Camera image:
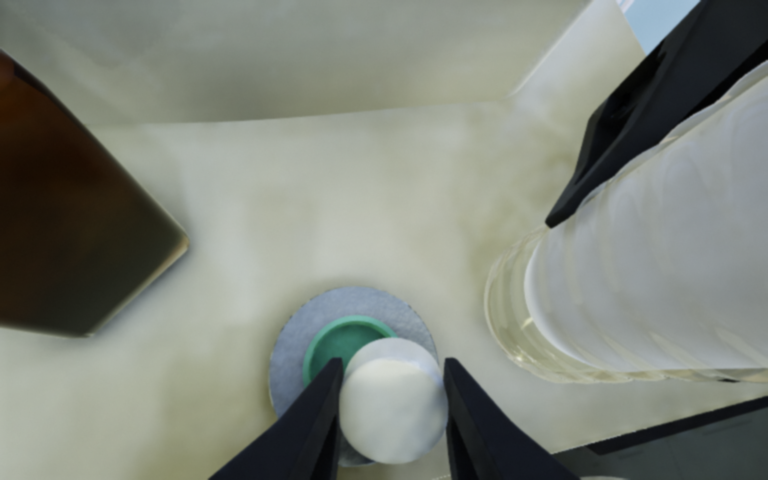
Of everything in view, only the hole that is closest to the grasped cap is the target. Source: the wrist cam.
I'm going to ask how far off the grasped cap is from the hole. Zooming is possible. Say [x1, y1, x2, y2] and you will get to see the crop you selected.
[190, 190, 480, 480]
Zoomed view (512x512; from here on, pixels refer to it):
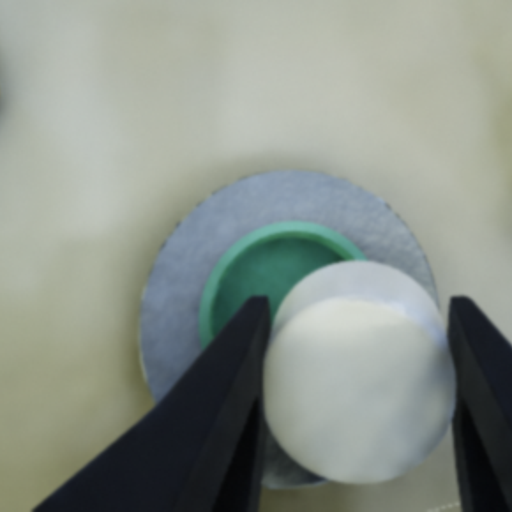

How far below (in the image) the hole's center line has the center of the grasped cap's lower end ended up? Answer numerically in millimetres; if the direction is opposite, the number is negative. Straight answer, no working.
5.5

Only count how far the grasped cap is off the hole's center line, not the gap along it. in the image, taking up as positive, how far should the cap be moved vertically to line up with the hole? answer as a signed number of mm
+5.5 mm

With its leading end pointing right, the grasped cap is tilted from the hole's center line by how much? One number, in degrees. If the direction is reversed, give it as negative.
9

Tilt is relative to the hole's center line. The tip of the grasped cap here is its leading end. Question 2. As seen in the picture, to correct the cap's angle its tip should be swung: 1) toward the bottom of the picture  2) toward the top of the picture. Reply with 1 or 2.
1

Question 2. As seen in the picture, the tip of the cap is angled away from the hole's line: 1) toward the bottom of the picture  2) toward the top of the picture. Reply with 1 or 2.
2

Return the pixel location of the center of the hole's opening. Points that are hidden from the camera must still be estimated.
(294, 315)

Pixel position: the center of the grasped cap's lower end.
(358, 346)

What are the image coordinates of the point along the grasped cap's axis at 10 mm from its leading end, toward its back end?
(358, 376)

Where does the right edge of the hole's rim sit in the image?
(376, 315)

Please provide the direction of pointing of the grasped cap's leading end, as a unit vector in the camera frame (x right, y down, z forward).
[0.03, -0.07, 1.00]

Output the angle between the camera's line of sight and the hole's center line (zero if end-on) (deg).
4

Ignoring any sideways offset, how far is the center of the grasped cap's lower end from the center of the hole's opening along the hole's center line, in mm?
Can't tell exactly from nearly end-on: probably 10 to 24 mm. A look from the side would help.

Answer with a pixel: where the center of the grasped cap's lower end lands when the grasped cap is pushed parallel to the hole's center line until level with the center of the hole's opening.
(344, 345)

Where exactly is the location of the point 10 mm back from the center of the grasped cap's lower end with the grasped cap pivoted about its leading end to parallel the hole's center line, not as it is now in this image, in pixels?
(368, 347)
